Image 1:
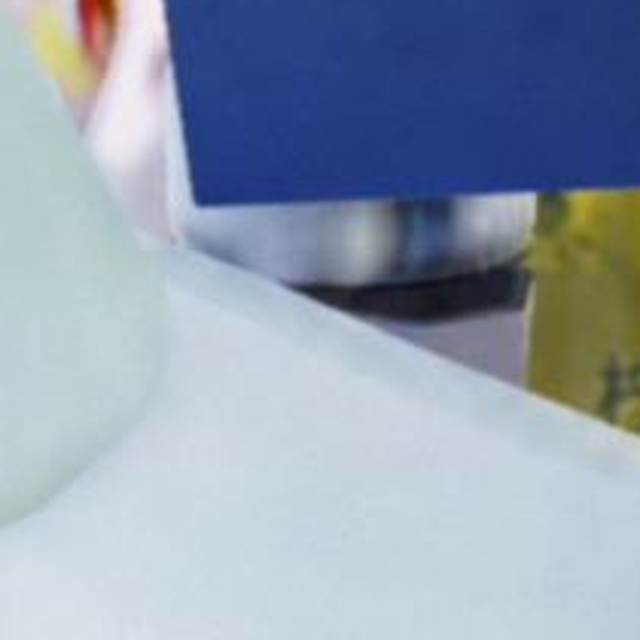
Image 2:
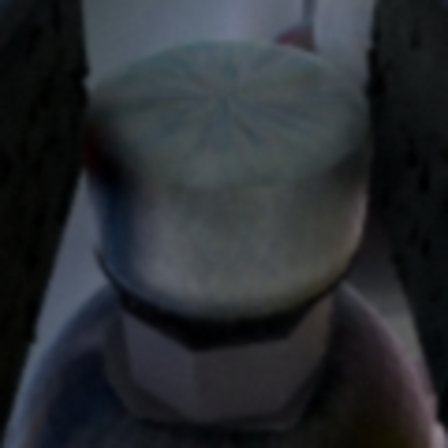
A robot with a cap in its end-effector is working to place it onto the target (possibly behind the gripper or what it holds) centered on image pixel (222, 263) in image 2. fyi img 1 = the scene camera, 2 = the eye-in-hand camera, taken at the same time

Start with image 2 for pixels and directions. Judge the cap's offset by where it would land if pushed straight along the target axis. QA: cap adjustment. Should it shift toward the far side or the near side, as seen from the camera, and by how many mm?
Near side, 3.6 mm
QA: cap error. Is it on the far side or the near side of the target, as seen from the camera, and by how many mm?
Far side, 3.6 mm
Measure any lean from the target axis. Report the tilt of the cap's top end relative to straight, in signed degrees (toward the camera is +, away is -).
-4.8°
